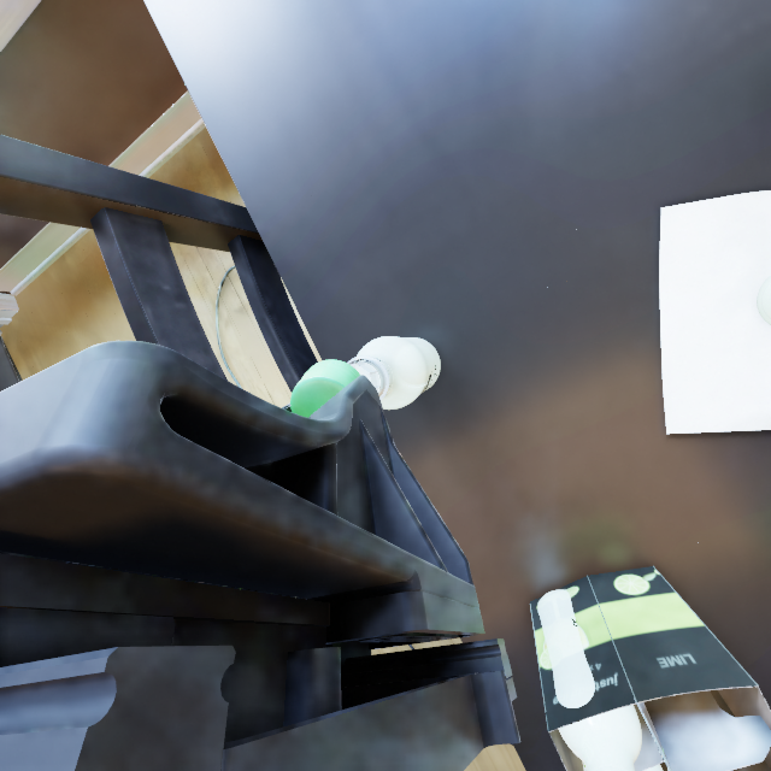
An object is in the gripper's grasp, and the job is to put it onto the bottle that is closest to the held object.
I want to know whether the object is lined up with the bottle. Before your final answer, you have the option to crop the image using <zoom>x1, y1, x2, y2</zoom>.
<zoom>280, 310, 410, 440</zoom>
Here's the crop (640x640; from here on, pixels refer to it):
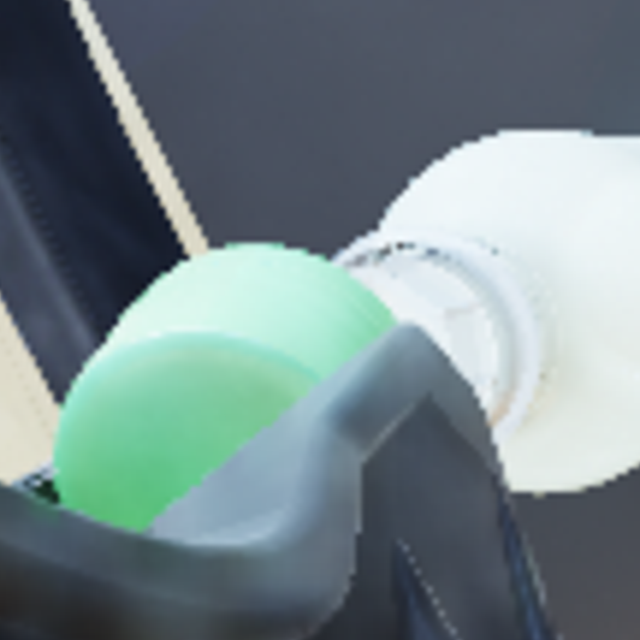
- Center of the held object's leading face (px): (271, 393)
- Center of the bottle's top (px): (358, 370)
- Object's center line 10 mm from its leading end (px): (238, 447)
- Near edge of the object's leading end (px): (414, 346)
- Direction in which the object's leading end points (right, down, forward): [0.13, -0.40, 0.91]
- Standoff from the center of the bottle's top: 25.2 mm
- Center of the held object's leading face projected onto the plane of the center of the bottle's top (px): (377, 360)
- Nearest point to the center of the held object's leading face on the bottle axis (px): (249, 405)
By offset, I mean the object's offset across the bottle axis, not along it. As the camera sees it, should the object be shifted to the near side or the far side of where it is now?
the far side
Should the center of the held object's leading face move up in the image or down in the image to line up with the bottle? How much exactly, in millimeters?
0.4 mm down
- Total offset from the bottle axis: 2.3 mm
